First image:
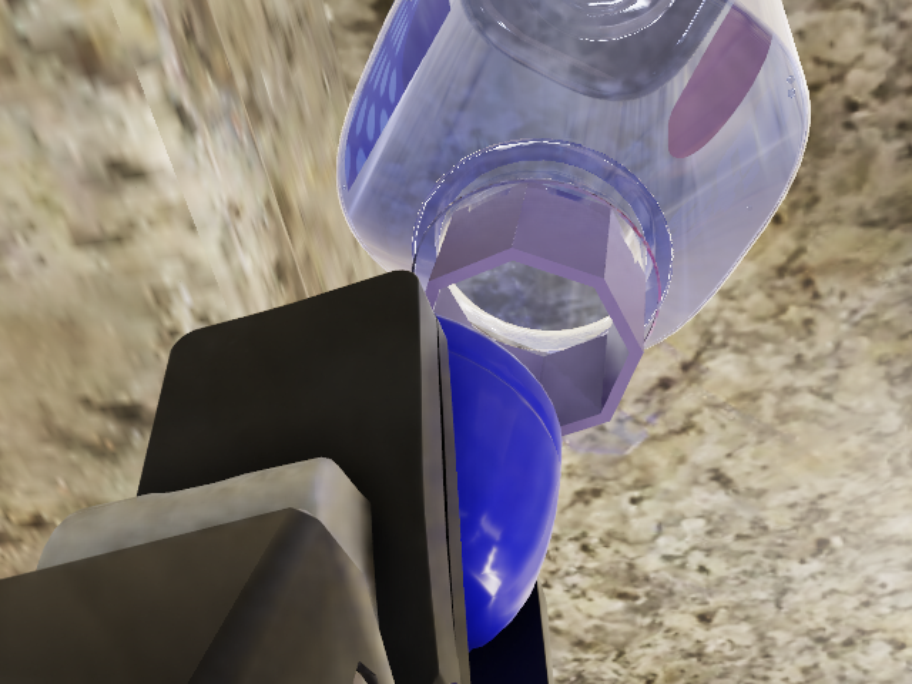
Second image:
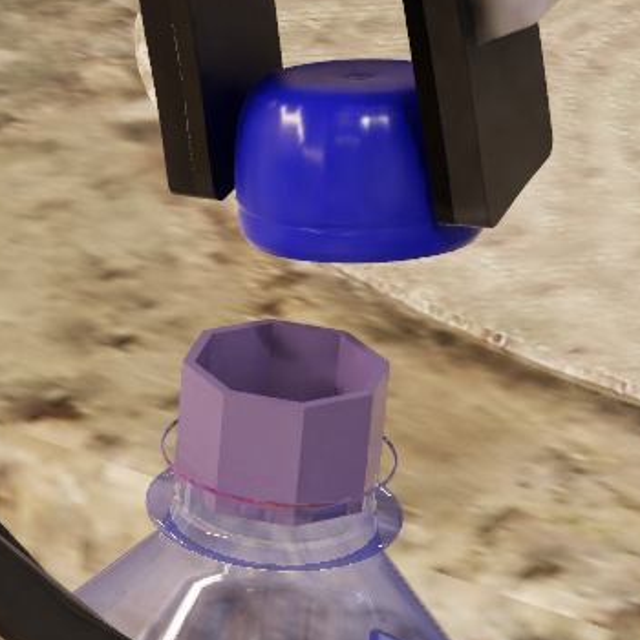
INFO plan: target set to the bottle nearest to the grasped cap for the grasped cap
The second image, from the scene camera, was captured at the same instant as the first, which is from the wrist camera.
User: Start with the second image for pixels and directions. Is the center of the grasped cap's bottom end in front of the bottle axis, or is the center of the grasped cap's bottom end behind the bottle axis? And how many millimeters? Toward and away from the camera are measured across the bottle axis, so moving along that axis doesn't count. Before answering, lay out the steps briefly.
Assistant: The second image: leading end at [363, 235], bottle at [287, 362]
The first image: leading end at [408, 412], bottle at [521, 352]
Let g be the gap along the axis, d the offset away from the second image's camera, and s the offset to the right in the second image
s ≈ 8.1 mm
In the second image it looks 16.8 mm out along the axis: 0.91 g + 0.42 d = 16.8
In the first image it looks -9.9 mm across the axis (right is positive): -0.68 d - 0.73 s = -9.9
Solving: g = 15.8 mm, d = 5.9 mm
Answer: 5.9 mm behind

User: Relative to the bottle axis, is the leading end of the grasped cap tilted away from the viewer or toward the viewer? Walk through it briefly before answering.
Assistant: If it were straight, the grasped cap would be seen about 67° from end-on
It's seen about 76° from end-on
Its rear end leans 76 - 67 = 9° away from the viewer, so its leading end points toward the viewer
Answer: Toward

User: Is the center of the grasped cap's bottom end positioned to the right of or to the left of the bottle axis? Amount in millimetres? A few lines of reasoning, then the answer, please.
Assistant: Leading end at [363, 235], bottle at [287, 362]
Gap along the axis ≈ 15.9 mm
Pushed straight on, it lands at [352, 349]
Its miss has a component of 63.9 px to the right
Scale that way ≈ 7.85 px/mm
Offset = 63.9 / 7.85 = 8.1 mm
Answer: 8.1 mm right

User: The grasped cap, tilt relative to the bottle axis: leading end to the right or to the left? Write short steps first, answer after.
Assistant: Leading end at [363, 235]
20 mm back along its center line: [359, 80]
If it were straight, that would be at [377, 87]
The difference has a component of 18.4 px to the left
At about 8.02 px/mm, that's 18.4 / 8.02 = 2.3 mm
Its rear end leans asin(2.3 / 20) = 7° that way, so its leading end points to the right
Answer: Right
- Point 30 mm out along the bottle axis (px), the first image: [483, 543]
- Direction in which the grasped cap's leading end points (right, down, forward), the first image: [0.21, -0.69, 0.69]
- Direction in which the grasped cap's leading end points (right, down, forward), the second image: [0.03, 0.97, 0.26]
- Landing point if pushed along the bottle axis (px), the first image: [436, 326]

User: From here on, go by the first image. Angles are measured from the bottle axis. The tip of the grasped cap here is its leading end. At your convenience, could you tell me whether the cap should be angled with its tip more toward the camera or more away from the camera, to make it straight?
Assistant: Away

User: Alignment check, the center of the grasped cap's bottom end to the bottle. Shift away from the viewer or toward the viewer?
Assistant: Away

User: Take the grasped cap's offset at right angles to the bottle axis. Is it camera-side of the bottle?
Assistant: Yes.
